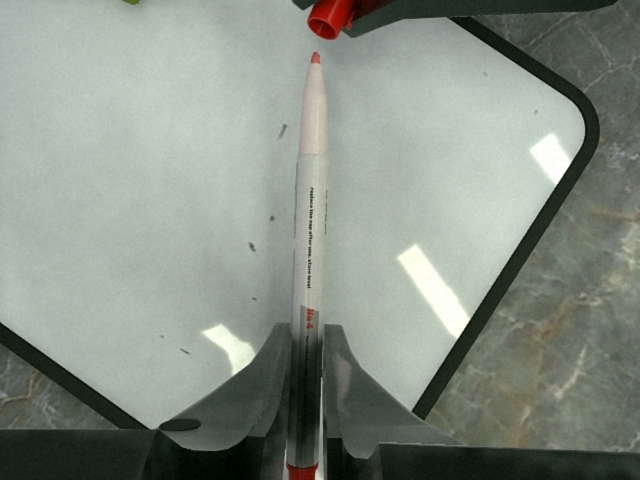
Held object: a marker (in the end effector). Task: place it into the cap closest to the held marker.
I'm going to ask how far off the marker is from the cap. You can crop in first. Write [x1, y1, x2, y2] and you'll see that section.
[230, 0, 420, 190]
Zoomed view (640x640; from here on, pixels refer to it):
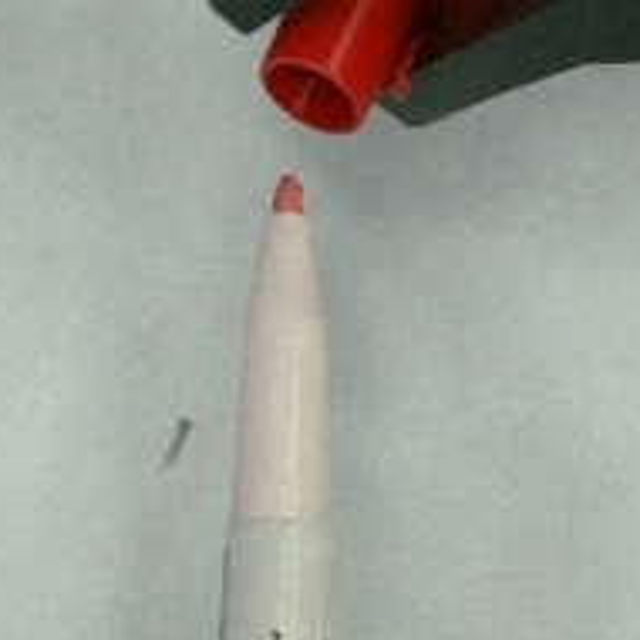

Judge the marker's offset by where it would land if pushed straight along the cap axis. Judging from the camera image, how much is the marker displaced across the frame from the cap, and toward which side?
1 mm toward the right

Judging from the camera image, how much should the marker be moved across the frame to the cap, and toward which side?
1 mm toward the left

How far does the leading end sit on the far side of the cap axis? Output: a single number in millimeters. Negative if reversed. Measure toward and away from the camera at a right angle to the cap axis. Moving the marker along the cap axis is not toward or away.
4

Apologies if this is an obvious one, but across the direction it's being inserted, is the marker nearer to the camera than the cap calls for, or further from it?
further

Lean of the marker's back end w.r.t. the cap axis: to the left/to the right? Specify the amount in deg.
22.5° right

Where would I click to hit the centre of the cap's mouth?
x=311, y=97

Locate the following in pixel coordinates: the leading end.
x=289, y=175

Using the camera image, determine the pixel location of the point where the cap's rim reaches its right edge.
x=354, y=122

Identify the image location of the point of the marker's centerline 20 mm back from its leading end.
x=282, y=392

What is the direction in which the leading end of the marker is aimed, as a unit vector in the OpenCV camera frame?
[0.03, -1.00, 0.01]

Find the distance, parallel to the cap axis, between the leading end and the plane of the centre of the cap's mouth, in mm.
6 mm

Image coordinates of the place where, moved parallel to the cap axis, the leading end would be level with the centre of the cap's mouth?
x=314, y=122

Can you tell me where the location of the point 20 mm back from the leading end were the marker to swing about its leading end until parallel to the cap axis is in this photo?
x=200, y=368

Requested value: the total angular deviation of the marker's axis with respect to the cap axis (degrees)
22.5
